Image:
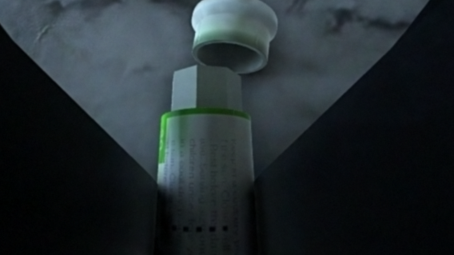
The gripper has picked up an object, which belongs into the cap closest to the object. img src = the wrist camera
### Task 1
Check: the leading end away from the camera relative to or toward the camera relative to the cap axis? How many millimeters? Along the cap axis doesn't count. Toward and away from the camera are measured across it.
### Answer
Toward, 6 mm

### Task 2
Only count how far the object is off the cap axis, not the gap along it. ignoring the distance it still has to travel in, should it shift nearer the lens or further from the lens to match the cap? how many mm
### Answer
further from the lens, 6 mm

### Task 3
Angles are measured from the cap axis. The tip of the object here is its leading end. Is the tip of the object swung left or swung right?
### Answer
It's swung left.

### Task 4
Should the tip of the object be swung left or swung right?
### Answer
It should be swung right.
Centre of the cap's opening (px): (229, 59)
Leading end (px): (206, 78)
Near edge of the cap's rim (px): (233, 43)
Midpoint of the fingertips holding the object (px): (202, 202)
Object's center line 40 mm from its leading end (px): (205, 207)
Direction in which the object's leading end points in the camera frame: [-0.01, -0.94, 0.34]
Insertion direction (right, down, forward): [0.15, -0.93, 0.33]
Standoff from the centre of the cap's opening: 12 mm
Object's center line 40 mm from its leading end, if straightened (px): (184, 205)
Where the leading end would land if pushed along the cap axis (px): (211, 49)
